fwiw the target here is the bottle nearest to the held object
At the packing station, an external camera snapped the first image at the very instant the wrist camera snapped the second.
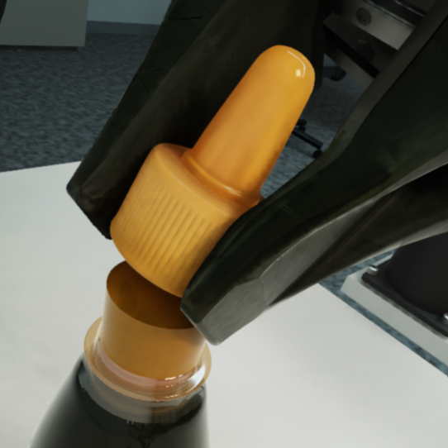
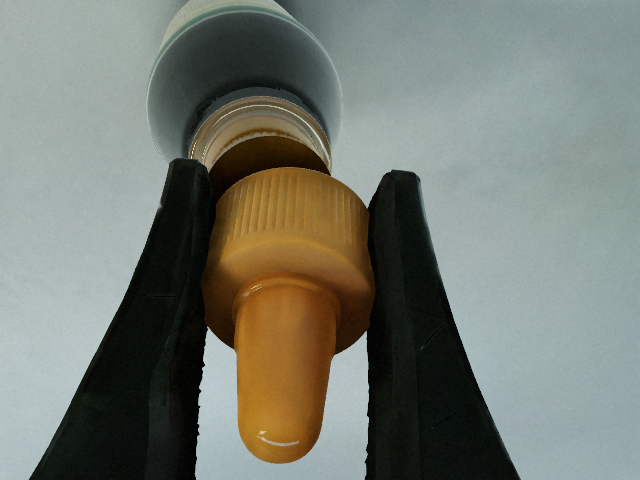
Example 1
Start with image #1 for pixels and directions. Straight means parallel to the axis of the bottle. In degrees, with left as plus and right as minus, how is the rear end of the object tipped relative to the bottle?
-16°
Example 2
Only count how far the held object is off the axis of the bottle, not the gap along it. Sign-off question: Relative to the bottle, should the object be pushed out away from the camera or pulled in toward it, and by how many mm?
In toward the camera, 7 mm
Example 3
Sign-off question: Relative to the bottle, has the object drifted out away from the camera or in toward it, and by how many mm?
Out away from the camera, 7 mm
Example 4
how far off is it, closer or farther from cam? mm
farther, 7 mm
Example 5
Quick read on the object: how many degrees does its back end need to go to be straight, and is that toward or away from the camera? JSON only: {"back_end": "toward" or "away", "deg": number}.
{"back_end": "toward", "deg": 6}
